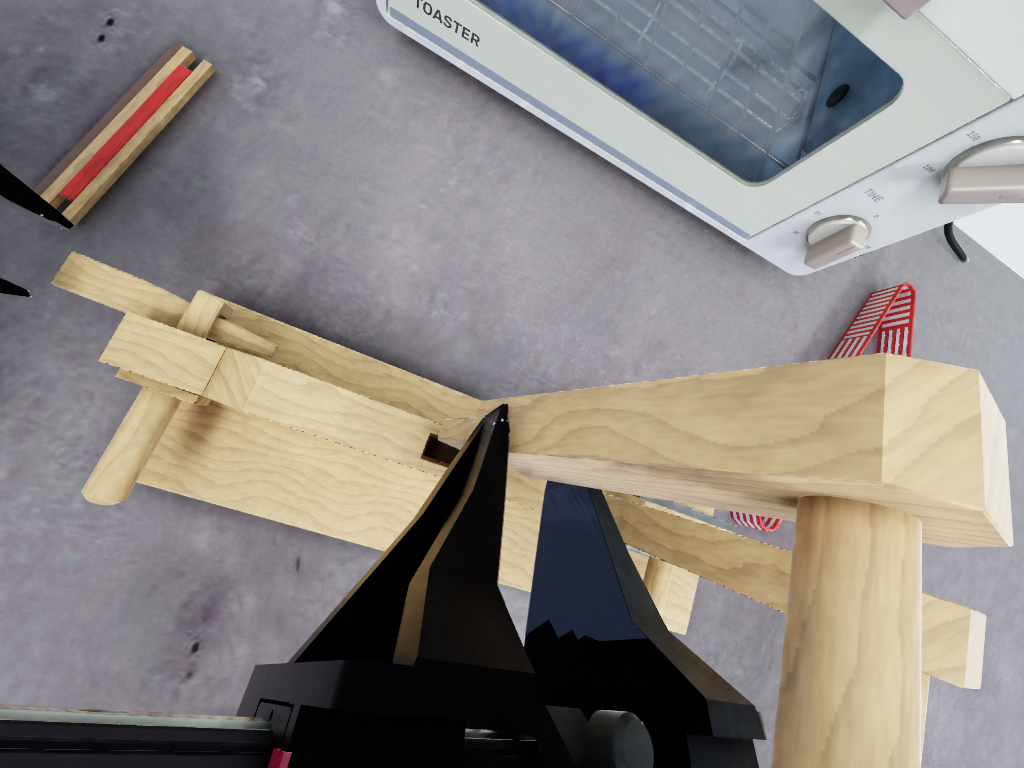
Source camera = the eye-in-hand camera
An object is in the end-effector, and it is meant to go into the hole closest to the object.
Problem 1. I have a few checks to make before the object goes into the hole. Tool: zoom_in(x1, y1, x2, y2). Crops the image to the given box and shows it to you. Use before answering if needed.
zoom_in(370, 330, 590, 550)
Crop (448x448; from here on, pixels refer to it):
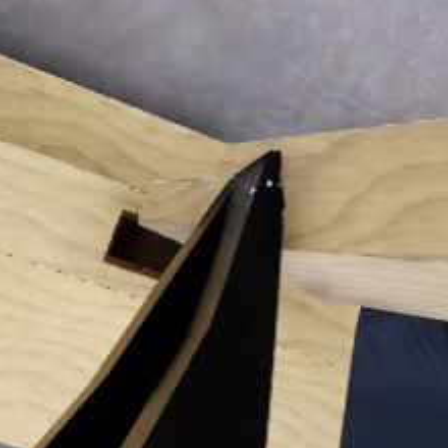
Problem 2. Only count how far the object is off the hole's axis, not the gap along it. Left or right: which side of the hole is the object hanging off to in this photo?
right
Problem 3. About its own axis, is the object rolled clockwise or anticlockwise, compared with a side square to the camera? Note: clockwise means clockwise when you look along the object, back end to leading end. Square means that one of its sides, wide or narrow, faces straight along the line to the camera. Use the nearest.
Clockwise
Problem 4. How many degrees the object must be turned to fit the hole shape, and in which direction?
3° counterclockwise
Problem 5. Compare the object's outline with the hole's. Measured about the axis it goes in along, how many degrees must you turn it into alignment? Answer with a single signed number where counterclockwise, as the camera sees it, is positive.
+3 degrees
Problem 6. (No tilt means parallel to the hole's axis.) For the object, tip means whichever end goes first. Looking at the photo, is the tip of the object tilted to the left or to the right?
To the left.
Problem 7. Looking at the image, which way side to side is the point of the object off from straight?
Left
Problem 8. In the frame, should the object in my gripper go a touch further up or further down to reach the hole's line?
down
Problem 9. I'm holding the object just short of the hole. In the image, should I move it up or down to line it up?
down
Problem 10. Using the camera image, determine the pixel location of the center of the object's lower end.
(186, 220)
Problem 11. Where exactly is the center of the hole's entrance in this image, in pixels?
(164, 253)
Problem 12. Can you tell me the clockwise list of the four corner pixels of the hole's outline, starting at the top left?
(123, 210), (221, 246), (204, 295), (104, 260)
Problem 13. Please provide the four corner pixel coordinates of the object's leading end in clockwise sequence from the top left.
(151, 178), (235, 218), (219, 260), (134, 223)
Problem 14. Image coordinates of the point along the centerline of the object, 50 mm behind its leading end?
(322, 226)
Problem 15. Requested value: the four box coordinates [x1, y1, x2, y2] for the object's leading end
[134, 178, 235, 260]
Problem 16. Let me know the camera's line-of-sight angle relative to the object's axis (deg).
26°
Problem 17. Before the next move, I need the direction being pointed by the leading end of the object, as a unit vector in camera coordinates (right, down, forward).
[-0.55, 0.09, 0.83]
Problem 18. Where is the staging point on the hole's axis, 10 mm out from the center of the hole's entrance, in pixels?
(171, 256)
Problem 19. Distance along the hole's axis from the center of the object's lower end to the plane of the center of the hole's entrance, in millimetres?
Hard to tell when looking along the axis: roughly 2 to 21 mm. A side view would help.
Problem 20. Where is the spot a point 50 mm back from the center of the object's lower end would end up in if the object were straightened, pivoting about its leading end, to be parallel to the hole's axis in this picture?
(243, 227)
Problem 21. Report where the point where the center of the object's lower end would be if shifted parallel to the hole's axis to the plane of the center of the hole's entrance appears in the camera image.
(181, 219)
